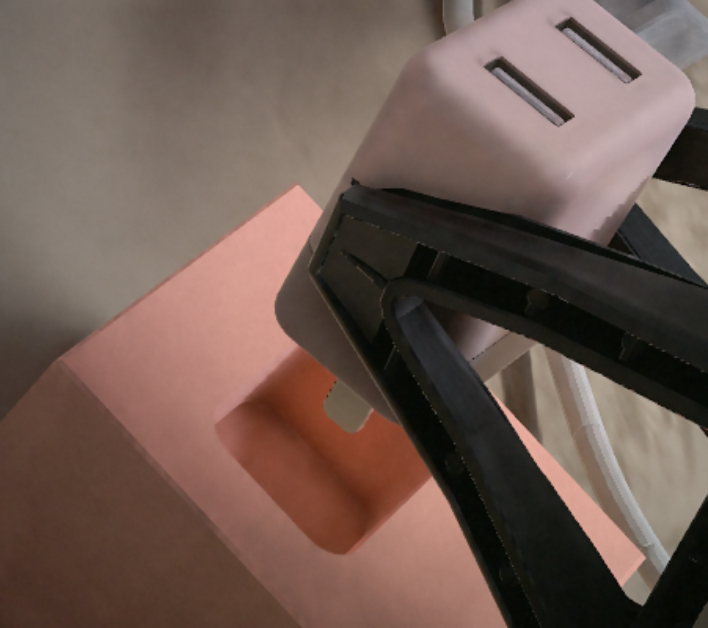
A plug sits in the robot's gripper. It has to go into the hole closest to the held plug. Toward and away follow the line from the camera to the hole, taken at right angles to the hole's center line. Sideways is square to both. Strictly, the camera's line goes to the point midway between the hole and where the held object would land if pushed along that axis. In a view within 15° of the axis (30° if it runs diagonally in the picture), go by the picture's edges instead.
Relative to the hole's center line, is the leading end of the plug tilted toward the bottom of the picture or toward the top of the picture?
Down
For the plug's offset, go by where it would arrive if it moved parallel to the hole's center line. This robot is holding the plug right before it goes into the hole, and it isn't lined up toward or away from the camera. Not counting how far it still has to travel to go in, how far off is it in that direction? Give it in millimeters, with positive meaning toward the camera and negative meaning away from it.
+20.2 mm
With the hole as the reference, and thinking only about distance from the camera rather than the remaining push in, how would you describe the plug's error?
Closer to the camera than the target
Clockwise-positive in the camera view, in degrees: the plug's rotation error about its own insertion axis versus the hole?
4°
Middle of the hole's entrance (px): [344, 425]
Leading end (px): [363, 405]
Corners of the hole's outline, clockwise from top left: [198, 420], [351, 293], [479, 430], [337, 569]
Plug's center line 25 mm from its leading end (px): [439, 277]
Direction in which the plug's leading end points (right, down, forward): [-0.42, 0.69, 0.58]
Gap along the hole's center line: 23.6 mm
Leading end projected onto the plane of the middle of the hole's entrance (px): [274, 490]
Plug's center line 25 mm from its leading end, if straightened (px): [465, 306]
